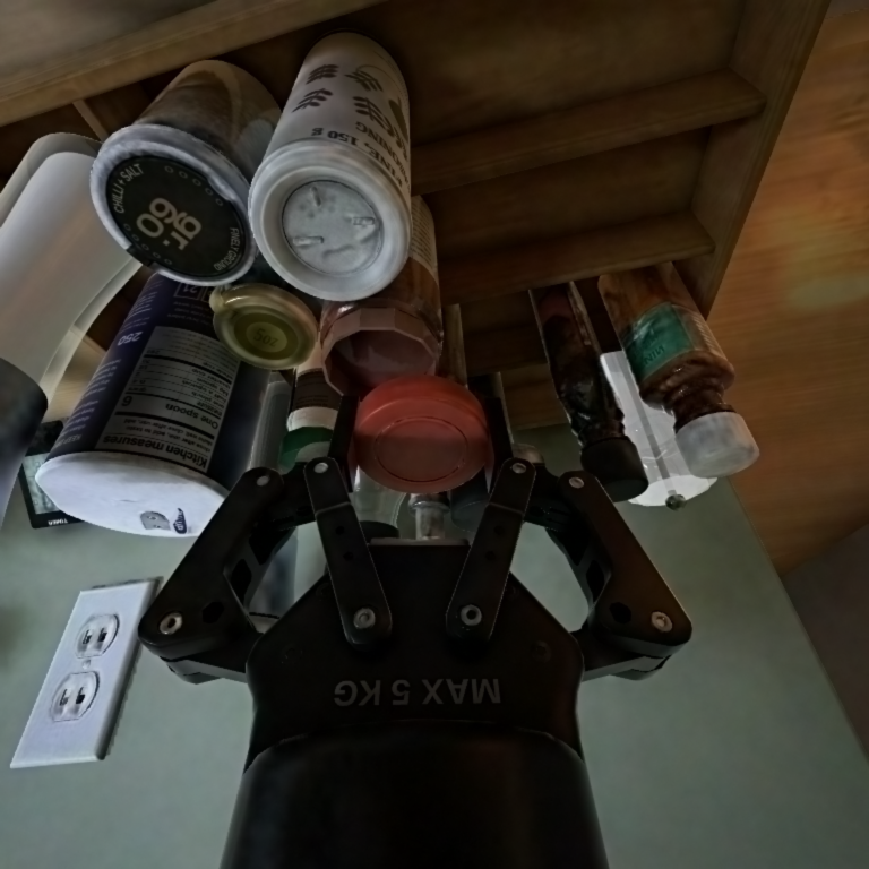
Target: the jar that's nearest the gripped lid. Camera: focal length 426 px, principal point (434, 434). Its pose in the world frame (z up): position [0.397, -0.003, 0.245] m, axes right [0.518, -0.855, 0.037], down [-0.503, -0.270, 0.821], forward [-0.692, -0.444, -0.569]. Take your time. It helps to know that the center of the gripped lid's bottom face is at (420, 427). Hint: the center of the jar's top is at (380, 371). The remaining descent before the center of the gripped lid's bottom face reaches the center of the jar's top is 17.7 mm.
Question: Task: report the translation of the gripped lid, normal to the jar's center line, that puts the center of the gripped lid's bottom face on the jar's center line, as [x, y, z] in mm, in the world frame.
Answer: [5.4, 21.8, 0.0]
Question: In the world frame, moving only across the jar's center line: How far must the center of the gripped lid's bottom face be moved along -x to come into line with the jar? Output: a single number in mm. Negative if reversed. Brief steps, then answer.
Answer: Move right ≈ -16.9 mm, along [0.46, -0.89, 0.00]
Move to the far side ≈ -14.8 mm, along [-0.89, -0.46, 0.00]
x: -16.9 × 0.46 + -14.8 × -0.89 = 5.4 mm
=> -5.4
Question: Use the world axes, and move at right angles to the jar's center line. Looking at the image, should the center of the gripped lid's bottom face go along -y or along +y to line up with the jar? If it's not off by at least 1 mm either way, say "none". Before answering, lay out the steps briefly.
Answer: Move right ≈ -16.9 mm, along [0.46, -0.89, 0.00]
Move to the far side ≈ -14.8 mm, along [-0.89, -0.46, 0.00]
y: -16.9 × -0.89 + -14.8 × -0.46 = 21.8 mm
=> +y
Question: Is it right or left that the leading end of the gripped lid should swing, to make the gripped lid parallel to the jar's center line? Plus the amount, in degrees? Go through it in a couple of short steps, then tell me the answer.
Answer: Leading end at (420, 427)
10 mm back along its center line: (420, 443)
If it were straight, that would be at (421, 447)
The difference has a component of 0.4 px left
At about 2.44 px/mm, that's 0.4 / 2.44 = 0.2 mm
Its rear end leans asin(0.2 / 10) = 1° that way, so its leading end points right
=> left, 1 degree
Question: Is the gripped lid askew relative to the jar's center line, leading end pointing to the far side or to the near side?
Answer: far side
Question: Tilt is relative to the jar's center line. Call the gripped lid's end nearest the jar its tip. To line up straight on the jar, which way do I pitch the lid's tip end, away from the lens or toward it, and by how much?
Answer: Toward the lens, 12°
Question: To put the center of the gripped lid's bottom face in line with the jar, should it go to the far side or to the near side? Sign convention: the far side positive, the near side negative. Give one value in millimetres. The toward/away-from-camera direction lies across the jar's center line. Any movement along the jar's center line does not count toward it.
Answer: -14.8
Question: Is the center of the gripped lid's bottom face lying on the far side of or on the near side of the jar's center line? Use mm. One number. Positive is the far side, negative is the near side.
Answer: 14.8
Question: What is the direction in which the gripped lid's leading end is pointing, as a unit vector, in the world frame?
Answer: [-0.17, -0.11, -0.98]
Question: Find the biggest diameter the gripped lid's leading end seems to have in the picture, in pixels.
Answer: 130 px
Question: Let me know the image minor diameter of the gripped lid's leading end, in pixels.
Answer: 96 px
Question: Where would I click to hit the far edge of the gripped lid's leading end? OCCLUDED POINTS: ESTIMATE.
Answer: (418, 470)
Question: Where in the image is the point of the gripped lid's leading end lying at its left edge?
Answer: (355, 425)
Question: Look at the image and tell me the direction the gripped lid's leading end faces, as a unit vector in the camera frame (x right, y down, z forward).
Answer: [-0.03, -0.69, 0.73]
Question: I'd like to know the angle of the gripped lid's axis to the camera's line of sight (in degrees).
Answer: 42 degrees
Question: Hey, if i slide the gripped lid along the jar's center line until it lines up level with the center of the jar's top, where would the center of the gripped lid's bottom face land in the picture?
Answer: (419, 395)
